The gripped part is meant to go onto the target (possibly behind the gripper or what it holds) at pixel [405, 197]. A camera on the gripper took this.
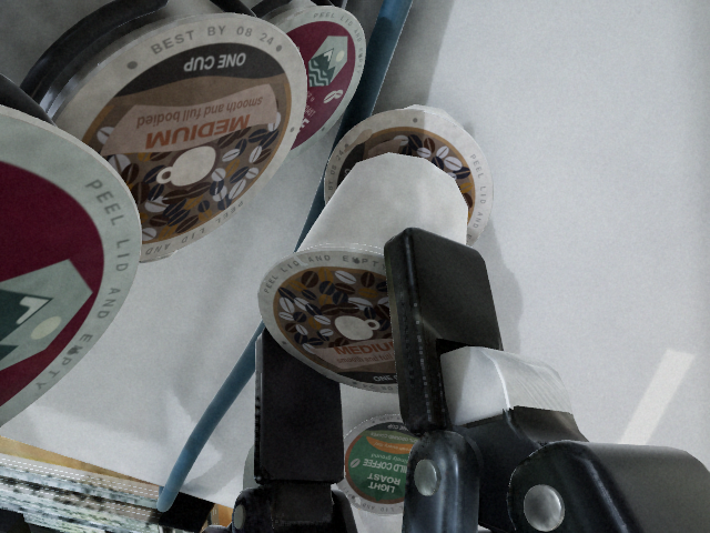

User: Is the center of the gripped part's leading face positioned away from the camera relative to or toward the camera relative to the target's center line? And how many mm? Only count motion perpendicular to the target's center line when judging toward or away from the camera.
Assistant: Away, 0.1 mm
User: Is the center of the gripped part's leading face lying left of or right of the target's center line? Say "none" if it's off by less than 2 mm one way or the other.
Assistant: none
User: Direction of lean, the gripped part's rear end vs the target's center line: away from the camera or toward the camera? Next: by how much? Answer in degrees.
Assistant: Away, 19°
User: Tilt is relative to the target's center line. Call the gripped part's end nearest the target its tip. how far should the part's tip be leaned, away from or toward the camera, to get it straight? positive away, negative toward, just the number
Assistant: +19°
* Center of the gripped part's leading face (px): [401, 207]
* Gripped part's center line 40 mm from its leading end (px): [366, 314]
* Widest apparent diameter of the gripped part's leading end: 130 px
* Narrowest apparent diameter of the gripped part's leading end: 99 px
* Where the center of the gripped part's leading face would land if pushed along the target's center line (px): [405, 197]
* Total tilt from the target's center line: 19°
